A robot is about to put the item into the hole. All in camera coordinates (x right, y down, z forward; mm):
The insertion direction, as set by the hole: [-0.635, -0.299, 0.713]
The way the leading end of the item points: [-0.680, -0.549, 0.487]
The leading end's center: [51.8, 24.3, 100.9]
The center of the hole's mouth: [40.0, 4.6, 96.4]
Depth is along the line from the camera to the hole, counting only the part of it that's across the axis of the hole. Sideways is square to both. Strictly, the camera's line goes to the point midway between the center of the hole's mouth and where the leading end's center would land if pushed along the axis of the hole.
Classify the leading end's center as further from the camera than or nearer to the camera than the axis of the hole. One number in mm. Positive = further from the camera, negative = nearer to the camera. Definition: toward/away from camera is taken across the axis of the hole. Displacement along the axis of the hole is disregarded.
16
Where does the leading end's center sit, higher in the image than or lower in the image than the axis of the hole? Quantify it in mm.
lower, 14 mm
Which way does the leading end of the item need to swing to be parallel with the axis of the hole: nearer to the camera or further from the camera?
further
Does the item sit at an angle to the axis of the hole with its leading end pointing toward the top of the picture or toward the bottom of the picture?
up
